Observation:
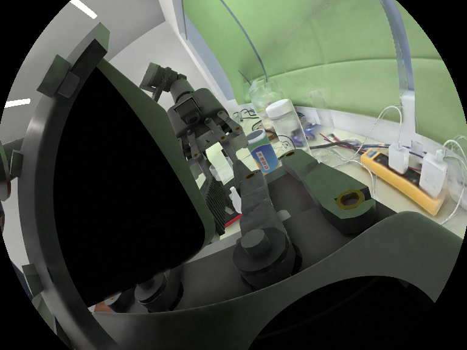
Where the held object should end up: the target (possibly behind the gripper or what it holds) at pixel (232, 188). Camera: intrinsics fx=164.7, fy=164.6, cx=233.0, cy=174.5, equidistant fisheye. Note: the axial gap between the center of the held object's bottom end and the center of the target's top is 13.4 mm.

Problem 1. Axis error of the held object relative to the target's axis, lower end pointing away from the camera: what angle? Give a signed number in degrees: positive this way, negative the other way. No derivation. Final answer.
+1

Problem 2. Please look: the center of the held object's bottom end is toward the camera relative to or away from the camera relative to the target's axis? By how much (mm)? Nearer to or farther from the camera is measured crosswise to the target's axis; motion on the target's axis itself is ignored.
Toward, 6 mm

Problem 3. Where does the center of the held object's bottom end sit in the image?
(228, 178)

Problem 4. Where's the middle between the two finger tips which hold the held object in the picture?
(228, 179)

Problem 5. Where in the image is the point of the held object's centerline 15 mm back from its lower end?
(220, 165)

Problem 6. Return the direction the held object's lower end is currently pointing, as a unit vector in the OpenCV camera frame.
[0.43, 0.78, 0.46]

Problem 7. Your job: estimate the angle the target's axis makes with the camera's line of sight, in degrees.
60 deg

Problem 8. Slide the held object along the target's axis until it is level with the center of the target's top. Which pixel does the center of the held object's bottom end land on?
(235, 189)

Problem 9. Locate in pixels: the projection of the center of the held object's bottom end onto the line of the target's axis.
(224, 177)

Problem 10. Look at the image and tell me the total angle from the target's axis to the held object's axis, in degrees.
4 deg
